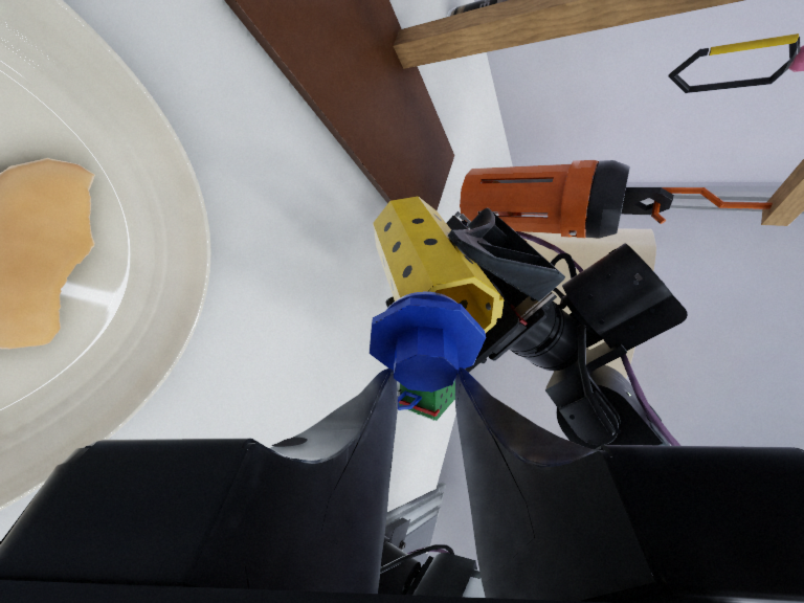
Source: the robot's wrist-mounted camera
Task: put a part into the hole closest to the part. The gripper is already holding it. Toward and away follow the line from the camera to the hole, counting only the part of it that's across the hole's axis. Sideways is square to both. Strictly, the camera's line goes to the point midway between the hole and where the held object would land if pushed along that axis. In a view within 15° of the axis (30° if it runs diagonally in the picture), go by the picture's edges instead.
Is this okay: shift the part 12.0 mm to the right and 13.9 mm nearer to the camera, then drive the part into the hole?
No. That move goes the wrong way. Tilt the part's back end 16.4° to the right, pivoting on its leading end. Move the part 12.0 mm to the right and 13.9 mm further from the camera. Then guide it straight in.
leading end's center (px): [425, 319]
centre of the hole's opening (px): [453, 319]
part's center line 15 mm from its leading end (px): [425, 346]
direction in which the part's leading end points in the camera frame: [0.05, -0.69, 0.72]
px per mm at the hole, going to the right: 2.1
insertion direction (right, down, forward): [-0.22, -0.60, 0.77]
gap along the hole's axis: 6.0 mm
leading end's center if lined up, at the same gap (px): [457, 327]
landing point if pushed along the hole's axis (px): [421, 311]
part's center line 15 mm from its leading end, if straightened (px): [435, 343]
